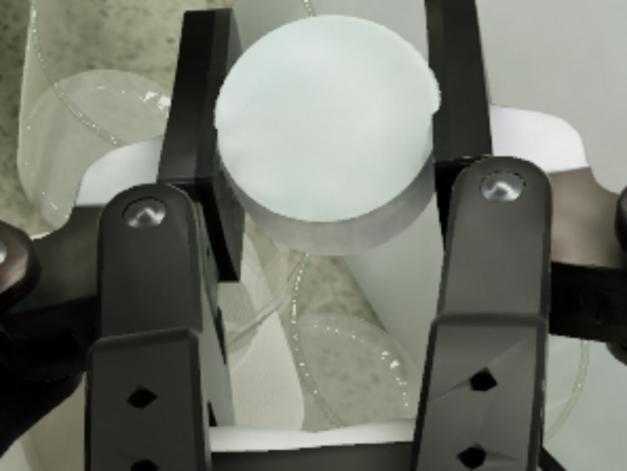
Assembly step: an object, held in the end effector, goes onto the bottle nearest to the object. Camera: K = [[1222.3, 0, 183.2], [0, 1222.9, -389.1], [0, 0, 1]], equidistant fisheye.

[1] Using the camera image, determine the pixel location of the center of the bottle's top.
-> [219, 262]

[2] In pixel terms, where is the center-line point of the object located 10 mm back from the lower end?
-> [330, 132]

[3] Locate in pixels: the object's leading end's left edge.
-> [230, 160]

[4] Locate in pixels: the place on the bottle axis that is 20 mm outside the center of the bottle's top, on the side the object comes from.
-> [256, 218]

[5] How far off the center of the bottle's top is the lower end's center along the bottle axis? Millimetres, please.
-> 38.2 mm

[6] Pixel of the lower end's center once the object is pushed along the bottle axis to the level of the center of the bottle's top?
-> [255, 250]

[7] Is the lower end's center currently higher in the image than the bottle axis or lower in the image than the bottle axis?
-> Higher

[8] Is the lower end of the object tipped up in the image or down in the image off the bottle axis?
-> Up

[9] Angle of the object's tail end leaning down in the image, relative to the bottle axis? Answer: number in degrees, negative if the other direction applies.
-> 7

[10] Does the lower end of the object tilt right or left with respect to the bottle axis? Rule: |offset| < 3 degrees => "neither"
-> Right

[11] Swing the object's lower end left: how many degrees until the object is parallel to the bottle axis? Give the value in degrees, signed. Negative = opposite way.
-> 26
